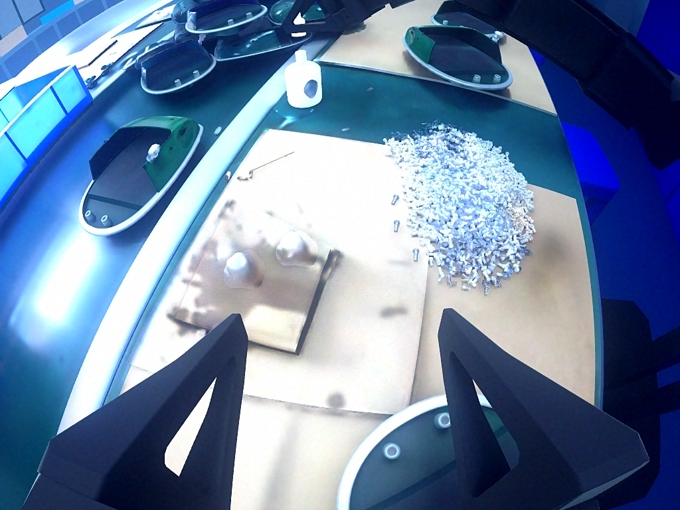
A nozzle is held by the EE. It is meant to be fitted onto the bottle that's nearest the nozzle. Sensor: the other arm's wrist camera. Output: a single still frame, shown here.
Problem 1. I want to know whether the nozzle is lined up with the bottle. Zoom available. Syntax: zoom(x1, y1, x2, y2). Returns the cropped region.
zoom(250, 0, 350, 100)
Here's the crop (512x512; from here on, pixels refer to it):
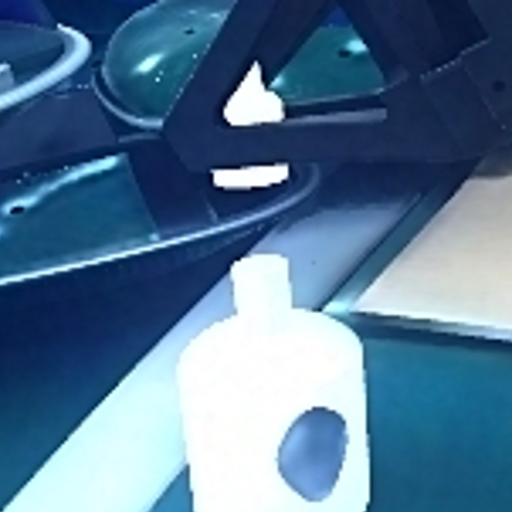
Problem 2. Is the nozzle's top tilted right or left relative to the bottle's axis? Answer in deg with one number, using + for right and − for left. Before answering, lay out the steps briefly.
Leading end at (250, 178)
20 mm back along its center line: (243, 99)
If it were straight, that would be at (241, 101)
The difference has a component of 2.0 px right
At about 4.46 px/mm, that's 2.0 / 4.46 = 0.4 mm
Its top leans asin(0.4 / 20) = 1° that way, so its leading end points left
Answer: 1
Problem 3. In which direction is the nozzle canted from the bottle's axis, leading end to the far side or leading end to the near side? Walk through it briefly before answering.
If it were straight, the nozzle would be seen about 71° from end-on
It's seen about 75° from end-on
Its top leans 75 - 71 = 4° to the far side, so its leading end points to the near side
Answer: Near side
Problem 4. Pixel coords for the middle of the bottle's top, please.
(259, 264)
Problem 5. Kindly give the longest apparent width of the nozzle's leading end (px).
74 px
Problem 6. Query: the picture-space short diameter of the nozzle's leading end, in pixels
17 px
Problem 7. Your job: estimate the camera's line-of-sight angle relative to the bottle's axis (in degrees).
68°
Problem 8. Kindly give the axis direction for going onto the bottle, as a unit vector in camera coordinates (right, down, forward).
[0.03, 0.52, 0.85]
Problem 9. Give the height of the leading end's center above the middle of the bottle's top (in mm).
22.4 mm
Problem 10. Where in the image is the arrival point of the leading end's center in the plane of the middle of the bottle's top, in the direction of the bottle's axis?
(260, 261)
